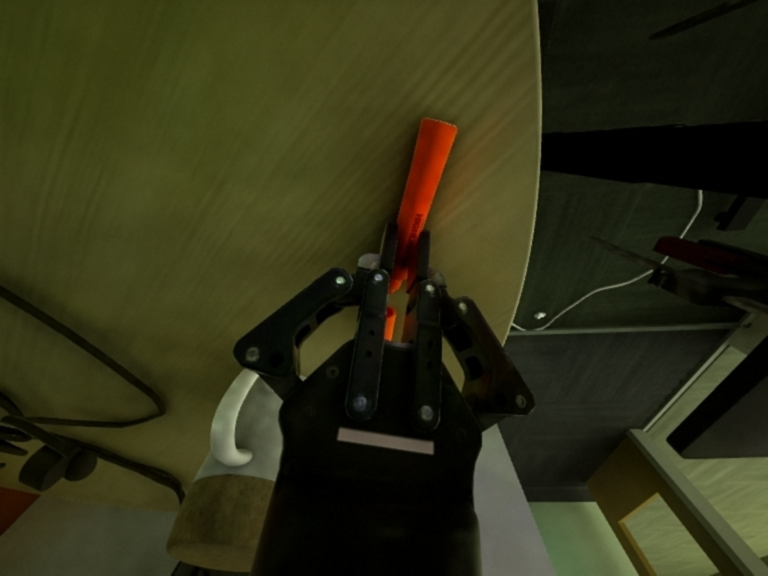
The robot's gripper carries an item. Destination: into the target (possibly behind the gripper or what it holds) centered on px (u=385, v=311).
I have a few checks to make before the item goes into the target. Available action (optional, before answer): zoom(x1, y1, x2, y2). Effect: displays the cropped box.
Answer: zoom(330, 240, 430, 340)
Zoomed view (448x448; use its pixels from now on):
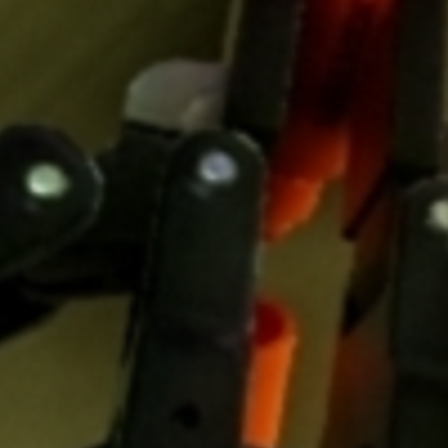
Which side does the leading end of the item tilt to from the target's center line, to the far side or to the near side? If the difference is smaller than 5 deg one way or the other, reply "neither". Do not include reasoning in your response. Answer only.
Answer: neither
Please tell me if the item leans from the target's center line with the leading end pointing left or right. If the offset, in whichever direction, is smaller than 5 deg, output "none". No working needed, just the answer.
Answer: Left
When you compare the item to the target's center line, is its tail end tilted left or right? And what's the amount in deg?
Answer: 7 deg right
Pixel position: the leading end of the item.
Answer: (263,246)
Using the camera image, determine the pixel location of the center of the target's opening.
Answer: (249,321)
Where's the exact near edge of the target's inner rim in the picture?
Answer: (246,344)
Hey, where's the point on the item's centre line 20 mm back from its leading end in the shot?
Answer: (294,143)
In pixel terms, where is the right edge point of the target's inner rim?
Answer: (285,327)
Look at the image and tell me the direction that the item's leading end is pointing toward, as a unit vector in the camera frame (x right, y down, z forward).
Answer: [-0.23, 0.81, 0.53]
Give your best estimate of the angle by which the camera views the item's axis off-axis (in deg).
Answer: 56
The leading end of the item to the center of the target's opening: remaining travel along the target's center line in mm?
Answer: 14.5 mm
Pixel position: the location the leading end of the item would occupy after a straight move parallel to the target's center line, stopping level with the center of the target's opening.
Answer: (252,316)
